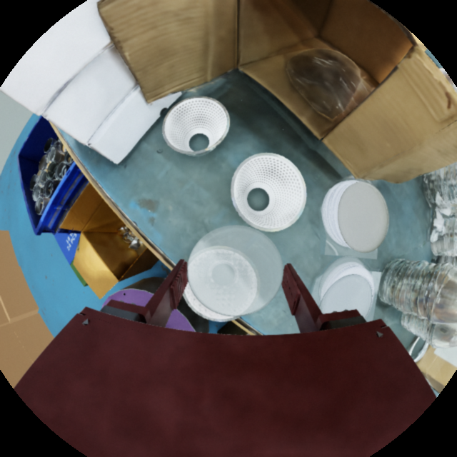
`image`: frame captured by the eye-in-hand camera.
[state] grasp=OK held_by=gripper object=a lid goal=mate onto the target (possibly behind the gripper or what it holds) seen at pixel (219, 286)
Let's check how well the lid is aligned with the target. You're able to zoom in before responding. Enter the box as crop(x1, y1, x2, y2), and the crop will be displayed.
crop(120, 150, 320, 350)
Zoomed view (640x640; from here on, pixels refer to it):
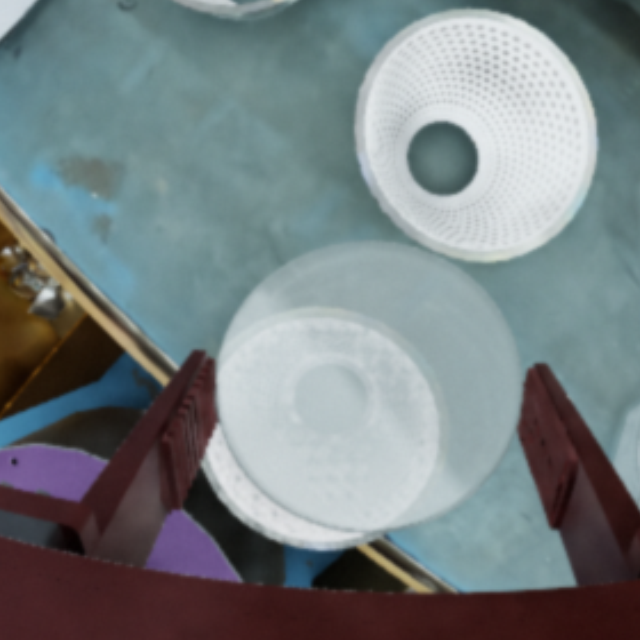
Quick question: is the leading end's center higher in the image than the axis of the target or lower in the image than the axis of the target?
Higher
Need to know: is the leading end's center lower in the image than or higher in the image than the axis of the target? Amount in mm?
Higher, 14.8 mm
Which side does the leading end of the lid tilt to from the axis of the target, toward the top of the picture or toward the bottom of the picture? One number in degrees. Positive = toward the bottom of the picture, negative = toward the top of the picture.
-5
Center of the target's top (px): x=319, y=435
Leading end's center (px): x=368, y=396
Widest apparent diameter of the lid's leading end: 304 px
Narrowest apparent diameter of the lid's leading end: 287 px
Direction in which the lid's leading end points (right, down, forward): [0.04, -0.06, 1.00]
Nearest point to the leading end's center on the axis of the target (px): x=316, y=446
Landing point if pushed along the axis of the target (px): x=368, y=388
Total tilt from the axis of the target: 5°
